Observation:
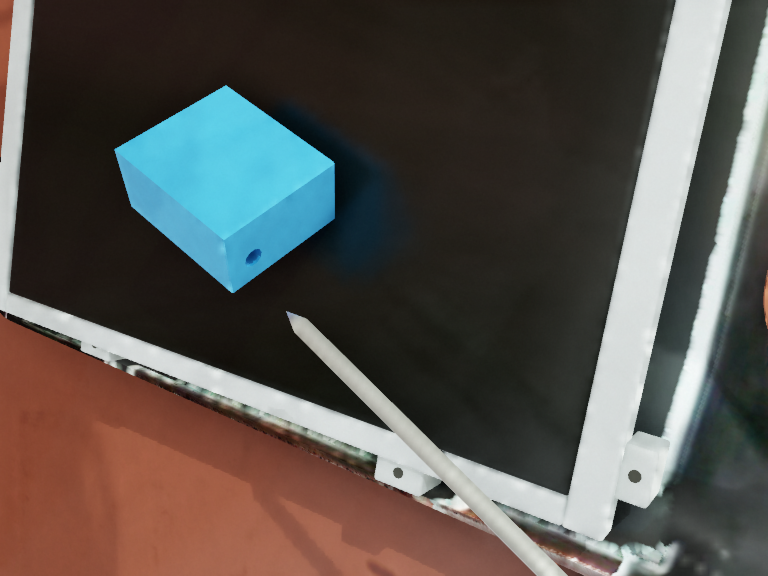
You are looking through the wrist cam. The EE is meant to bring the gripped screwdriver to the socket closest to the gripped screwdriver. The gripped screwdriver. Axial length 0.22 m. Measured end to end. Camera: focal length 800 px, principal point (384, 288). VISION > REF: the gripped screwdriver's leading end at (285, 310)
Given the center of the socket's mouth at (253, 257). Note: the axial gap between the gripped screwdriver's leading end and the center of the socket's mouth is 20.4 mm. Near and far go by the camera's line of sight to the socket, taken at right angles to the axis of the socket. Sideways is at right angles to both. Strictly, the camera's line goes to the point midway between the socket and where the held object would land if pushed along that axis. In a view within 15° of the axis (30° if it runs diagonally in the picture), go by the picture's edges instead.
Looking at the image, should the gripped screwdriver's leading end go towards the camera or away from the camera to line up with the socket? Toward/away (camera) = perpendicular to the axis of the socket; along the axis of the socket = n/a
Away

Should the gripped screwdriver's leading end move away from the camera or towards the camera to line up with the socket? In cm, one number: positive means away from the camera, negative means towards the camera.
+0.47

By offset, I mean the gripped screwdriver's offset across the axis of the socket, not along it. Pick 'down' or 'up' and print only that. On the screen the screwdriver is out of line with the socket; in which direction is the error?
down

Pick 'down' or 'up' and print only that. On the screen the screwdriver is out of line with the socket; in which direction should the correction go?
up

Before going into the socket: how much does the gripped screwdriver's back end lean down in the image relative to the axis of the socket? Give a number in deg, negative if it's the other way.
+4

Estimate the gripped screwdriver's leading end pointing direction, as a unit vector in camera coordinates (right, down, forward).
[-0.69, -0.63, 0.37]

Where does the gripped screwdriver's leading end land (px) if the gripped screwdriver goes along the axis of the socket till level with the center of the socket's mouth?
(233, 266)

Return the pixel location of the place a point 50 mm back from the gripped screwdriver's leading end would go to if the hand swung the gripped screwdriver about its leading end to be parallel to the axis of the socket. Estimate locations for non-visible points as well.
(432, 434)
